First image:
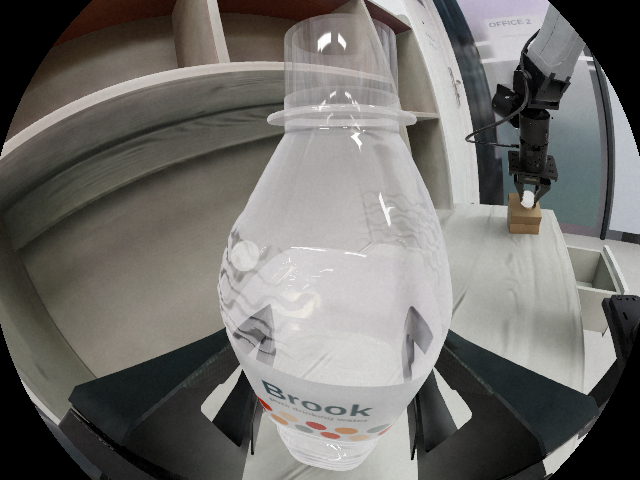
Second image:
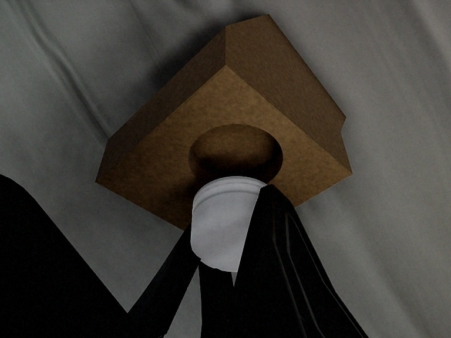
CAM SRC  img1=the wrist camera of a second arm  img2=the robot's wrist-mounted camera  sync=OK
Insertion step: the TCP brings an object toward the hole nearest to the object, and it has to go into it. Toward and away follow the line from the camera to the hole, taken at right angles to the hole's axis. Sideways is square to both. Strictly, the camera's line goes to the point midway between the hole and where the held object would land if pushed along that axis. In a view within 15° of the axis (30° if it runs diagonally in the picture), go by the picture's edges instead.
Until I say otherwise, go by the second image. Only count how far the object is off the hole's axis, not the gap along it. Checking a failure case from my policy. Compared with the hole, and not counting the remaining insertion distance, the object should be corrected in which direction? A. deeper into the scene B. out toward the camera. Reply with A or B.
B
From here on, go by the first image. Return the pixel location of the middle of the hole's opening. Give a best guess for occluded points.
(528, 203)
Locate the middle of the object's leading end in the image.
(526, 202)
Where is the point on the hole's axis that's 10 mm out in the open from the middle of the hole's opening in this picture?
(529, 200)
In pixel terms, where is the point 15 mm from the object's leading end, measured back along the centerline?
(527, 197)
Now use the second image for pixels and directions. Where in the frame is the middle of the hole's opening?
(235, 160)
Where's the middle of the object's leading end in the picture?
(235, 205)
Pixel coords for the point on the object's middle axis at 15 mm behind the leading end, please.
(236, 237)
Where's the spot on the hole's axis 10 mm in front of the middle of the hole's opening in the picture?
(235, 179)
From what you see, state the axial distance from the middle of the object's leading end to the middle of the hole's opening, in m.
0.0122
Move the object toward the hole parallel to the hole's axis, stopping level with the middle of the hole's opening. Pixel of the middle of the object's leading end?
(235, 181)
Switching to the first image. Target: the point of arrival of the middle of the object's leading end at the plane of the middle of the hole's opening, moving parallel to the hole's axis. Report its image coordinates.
(526, 206)
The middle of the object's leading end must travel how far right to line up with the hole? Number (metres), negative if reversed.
0.0053
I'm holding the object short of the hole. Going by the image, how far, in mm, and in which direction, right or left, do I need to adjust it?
5.3 mm, right
